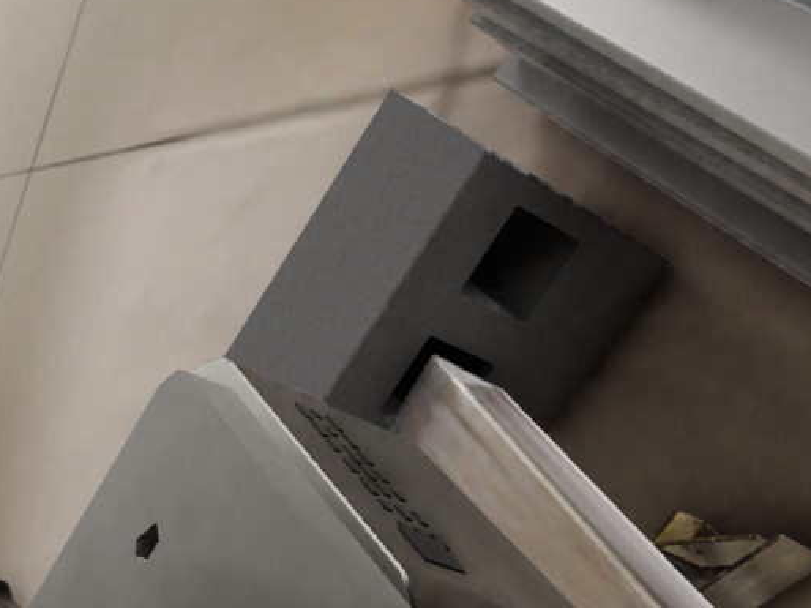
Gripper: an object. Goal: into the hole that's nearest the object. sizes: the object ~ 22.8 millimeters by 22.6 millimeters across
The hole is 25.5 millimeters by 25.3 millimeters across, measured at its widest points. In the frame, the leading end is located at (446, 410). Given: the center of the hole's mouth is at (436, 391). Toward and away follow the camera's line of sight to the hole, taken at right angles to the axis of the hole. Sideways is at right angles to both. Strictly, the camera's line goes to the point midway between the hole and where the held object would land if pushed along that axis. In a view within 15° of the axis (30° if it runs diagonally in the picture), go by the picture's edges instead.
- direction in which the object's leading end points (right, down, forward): [-0.14, -0.32, 0.94]
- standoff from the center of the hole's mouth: 8 mm
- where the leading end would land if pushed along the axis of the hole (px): (431, 395)
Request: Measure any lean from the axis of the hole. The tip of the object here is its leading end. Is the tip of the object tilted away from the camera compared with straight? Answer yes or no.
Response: yes
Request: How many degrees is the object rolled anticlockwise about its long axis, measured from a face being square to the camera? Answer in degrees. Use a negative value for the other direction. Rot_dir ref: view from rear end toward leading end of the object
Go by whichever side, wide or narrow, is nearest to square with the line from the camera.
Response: 21
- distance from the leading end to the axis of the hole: 2 mm
